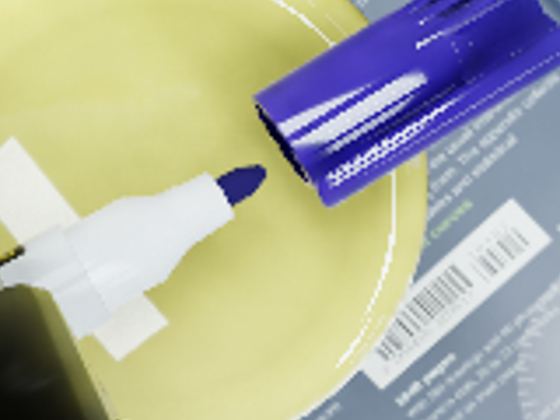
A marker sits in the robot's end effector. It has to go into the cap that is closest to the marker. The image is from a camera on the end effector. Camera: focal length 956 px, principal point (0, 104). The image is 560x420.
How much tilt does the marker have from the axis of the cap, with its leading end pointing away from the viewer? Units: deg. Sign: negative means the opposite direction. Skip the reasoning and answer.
+8.9
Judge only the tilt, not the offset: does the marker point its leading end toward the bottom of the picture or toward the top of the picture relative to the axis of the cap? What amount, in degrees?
1.9° down
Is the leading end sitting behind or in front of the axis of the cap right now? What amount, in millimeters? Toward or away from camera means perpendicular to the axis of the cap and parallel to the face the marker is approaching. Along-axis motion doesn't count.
Hard to tell from this view: probably between 8.0 mm in front and 14.0 mm behind. I'd look again from closer, or from another side.
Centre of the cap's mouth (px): (280, 142)
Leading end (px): (266, 168)
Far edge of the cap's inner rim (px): (277, 145)
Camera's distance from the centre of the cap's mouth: 14.1 cm
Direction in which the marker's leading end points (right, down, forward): [0.87, -0.49, 0.02]
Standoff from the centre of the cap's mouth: 4.0 mm
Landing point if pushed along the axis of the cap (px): (291, 153)
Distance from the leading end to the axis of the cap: 5.1 mm
